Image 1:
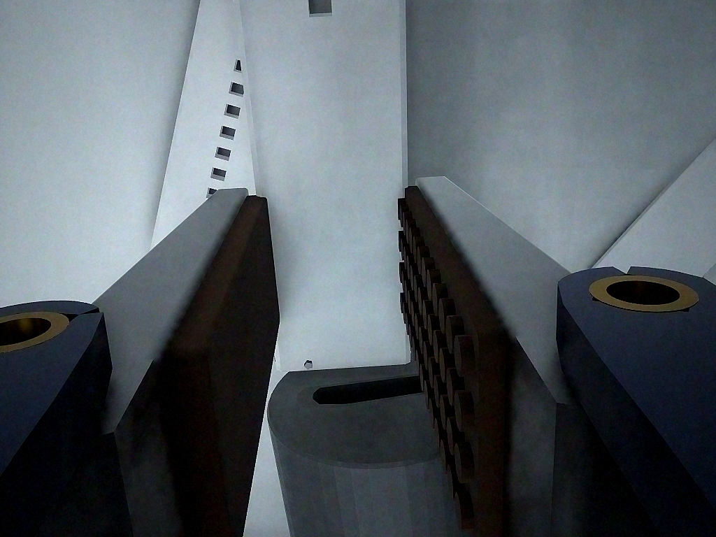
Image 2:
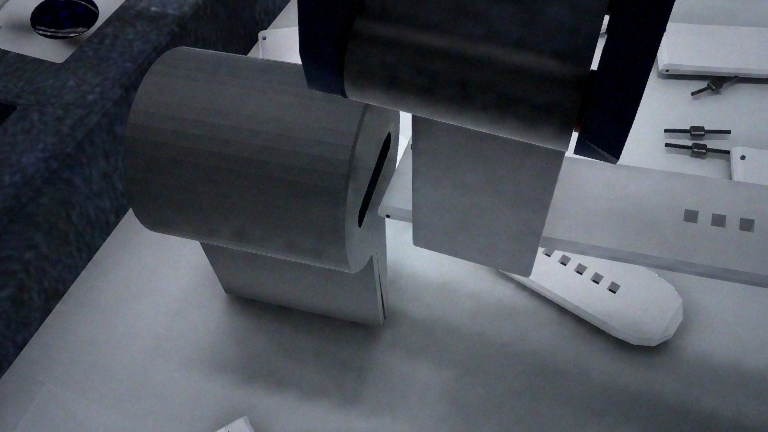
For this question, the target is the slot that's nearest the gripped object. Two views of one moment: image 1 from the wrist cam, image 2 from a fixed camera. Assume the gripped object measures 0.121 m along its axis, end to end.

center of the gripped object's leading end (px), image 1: (343, 365)
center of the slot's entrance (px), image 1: (384, 389)
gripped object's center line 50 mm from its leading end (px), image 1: (322, 46)
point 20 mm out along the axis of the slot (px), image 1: (370, 271)
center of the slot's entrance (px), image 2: (375, 176)
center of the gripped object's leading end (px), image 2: (396, 172)
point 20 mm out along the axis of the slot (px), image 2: (479, 194)
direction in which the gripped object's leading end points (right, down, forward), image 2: [-0.93, -0.17, 0.32]
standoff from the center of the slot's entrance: 0.23 cm
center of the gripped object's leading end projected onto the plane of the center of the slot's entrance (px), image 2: (385, 170)
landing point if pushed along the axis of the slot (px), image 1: (345, 377)
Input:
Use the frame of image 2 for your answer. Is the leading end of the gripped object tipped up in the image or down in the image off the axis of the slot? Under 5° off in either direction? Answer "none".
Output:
none
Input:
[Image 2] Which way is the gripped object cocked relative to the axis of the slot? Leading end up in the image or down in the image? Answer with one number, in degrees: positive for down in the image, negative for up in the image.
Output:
+0.6
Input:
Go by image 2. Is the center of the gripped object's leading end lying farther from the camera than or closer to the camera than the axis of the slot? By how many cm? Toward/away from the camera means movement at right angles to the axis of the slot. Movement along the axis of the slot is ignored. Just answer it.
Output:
farther, 0.79 cm
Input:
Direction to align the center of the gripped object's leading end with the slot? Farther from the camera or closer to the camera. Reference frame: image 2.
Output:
closer
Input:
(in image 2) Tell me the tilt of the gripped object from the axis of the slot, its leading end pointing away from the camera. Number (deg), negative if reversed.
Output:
+6.9
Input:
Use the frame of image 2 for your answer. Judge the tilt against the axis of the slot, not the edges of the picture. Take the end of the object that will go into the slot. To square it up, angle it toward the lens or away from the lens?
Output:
Toward the lens
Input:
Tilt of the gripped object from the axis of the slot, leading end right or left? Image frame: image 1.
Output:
left
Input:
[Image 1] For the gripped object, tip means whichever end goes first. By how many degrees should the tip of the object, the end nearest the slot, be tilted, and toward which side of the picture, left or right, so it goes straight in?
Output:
3.9° to the right
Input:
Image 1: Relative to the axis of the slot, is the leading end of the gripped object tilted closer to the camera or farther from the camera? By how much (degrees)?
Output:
farther, 5.8°
